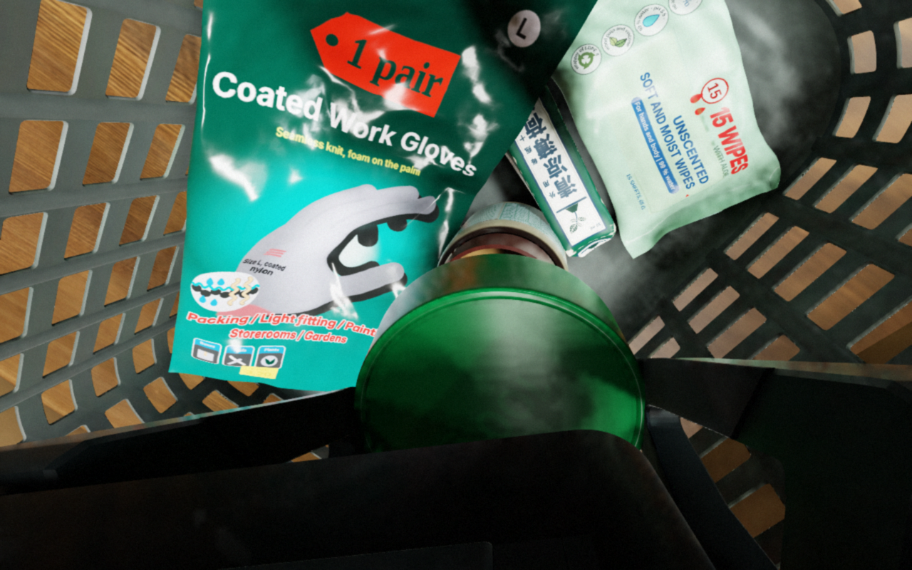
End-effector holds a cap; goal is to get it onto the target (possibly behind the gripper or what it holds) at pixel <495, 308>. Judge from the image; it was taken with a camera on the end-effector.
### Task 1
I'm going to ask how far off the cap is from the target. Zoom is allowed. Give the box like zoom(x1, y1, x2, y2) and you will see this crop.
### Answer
zoom(230, 70, 730, 570)
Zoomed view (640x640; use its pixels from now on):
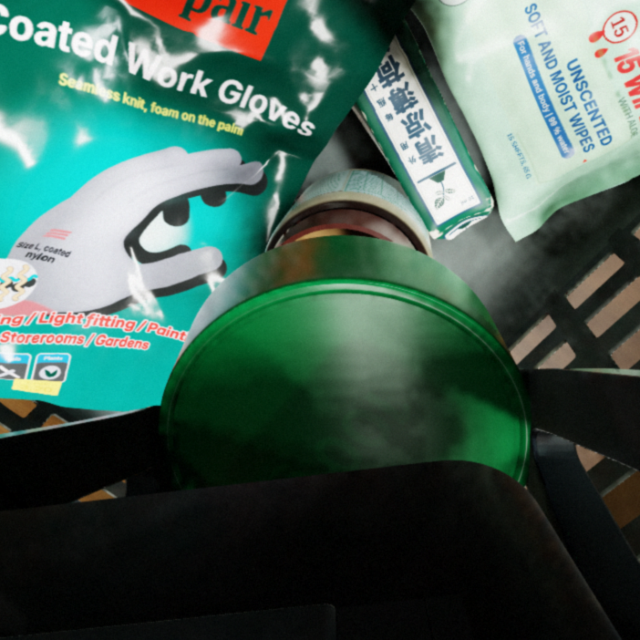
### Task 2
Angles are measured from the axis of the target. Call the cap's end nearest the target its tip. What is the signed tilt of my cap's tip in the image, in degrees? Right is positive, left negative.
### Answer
-7°
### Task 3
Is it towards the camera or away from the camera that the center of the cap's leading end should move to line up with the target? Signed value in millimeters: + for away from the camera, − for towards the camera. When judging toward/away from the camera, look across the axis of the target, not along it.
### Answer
+18
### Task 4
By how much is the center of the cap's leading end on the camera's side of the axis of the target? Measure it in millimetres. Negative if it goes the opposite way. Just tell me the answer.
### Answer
+18
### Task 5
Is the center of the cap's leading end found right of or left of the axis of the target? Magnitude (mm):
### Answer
5 mm right
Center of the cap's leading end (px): [340, 387]
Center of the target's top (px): [339, 305]
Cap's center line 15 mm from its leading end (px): [341, 432]
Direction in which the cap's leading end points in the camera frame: [0.07, -0.38, 0.92]
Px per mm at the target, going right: 2.9
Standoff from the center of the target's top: 77 mm
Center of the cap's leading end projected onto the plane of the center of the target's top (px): [362, 261]
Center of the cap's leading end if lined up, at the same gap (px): [305, 447]
